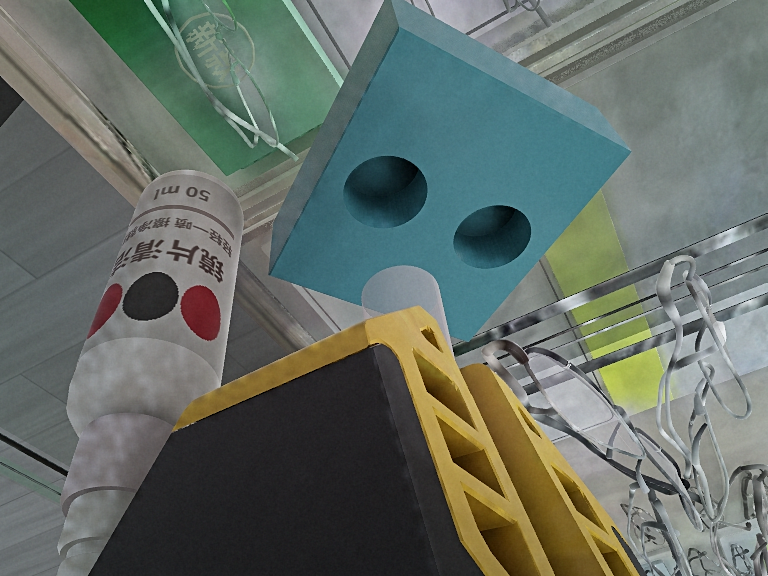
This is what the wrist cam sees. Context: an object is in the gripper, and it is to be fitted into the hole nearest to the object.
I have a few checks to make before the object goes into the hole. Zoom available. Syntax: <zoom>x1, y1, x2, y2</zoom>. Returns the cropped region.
<zoom>240, 90, 490, 340</zoom>
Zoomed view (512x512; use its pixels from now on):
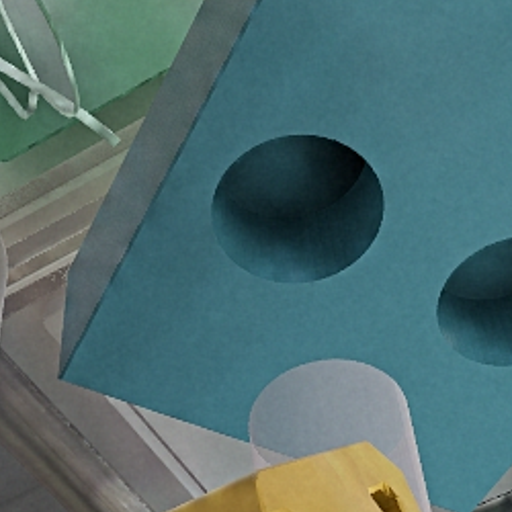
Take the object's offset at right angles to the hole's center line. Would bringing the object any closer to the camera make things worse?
No
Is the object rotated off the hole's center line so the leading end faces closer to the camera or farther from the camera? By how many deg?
0°
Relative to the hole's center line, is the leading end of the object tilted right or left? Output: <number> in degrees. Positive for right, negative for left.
0
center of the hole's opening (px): (298,212)
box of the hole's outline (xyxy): [211, 134, 383, 283]
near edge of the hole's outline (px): (286,135)
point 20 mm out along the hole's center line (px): (313,312)
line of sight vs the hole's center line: 33°
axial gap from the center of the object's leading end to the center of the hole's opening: 32.7 mm
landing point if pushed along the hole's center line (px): (301,243)
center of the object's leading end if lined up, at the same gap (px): (325,389)
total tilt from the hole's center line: 0°
